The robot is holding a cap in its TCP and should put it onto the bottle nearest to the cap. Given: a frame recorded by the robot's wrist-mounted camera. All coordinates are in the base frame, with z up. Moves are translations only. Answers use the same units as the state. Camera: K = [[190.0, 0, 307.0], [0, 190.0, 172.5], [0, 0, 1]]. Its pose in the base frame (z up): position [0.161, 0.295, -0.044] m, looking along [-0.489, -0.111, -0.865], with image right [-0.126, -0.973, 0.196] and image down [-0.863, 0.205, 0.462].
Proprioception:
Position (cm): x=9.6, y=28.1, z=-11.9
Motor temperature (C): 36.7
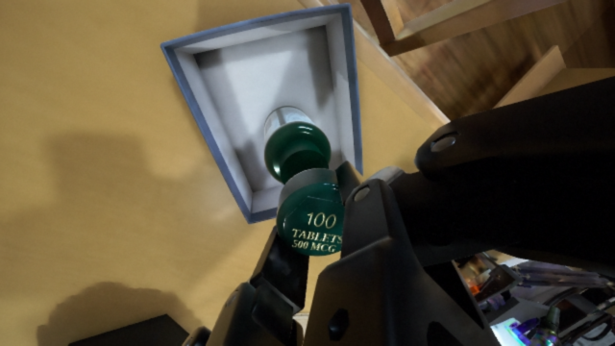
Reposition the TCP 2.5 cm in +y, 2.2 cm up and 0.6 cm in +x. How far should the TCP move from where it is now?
x=0.6, y=2.5, z=2.2
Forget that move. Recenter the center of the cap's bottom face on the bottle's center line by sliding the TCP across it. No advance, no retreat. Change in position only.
x=0.4, y=0.1, z=0.0
